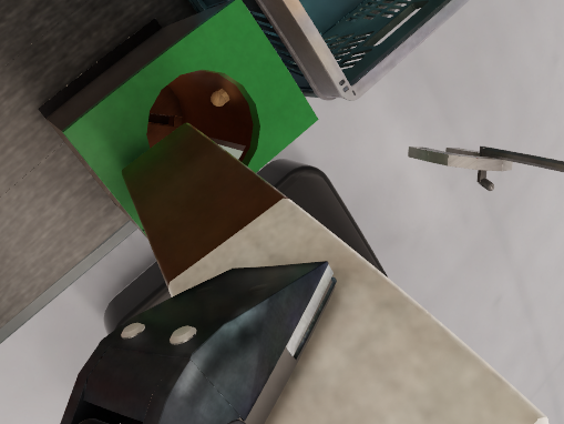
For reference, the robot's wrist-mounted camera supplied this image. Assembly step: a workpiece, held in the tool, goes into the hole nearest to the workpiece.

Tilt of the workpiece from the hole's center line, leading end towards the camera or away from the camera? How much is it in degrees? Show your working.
Leading end at (175, 175)
50 mm back along its center line: (197, 204)
If it were straight, that would be at (207, 192)
The difference has a component of 5.4 px towards the camera
At about 2.1 px/mm, that's 5.4 / 2.1 = 2.6 mm
Its tail end leans asin(2.6 / 50) = 3° that way, so its leading end points away from the camera
Answer: 3° away

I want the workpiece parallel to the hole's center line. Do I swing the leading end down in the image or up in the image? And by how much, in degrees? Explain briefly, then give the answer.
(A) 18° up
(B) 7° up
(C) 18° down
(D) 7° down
Leading end at (175, 175)
50 mm back along its center line: (197, 204)
If it were straight, that would be at (207, 192)
The difference has a component of 14.4 px down in the image
At about 2.26 px/mm, that's 14.4 / 2.26 = 6.4 mm
Its tail end leans asin(6.4 / 50) = 7° that way, so its leading end points up in the image
Answer: D

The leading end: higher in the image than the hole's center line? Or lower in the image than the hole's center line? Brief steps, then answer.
Leading end at (175, 175), hole at (205, 130)
Gap along the axis ≈ 12.0 mm
Pushed straight in, it lands at (168, 172)
Its miss has a component of 51.6 px down in the image
Scale that way ≈ 1.81 px/mm
Offset = 51.6 / 1.81 = 28.5 mm
Answer: Lower

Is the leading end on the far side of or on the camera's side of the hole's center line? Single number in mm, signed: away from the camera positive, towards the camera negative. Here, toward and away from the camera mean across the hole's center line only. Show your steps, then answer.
Leading end at (175, 175), hole at (205, 130)
Gap along the axis ≈ 12.0 mm
Pushed straight in, it lands at (168, 172)
Its miss has a component of 20.9 px towards the camera
Scale that way ≈ 1.72 px/mm
Offset = 20.9 / 1.72 = 12.2 mm
Answer: -12.2

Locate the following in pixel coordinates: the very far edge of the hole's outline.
(256, 149)

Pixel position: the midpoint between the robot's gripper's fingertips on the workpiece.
(330, 346)

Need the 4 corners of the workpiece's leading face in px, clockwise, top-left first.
(124, 166), (181, 124), (223, 184), (169, 224)

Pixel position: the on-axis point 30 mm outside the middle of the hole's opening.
(225, 134)

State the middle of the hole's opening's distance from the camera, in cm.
30.4 cm

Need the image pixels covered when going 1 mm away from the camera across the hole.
1.7
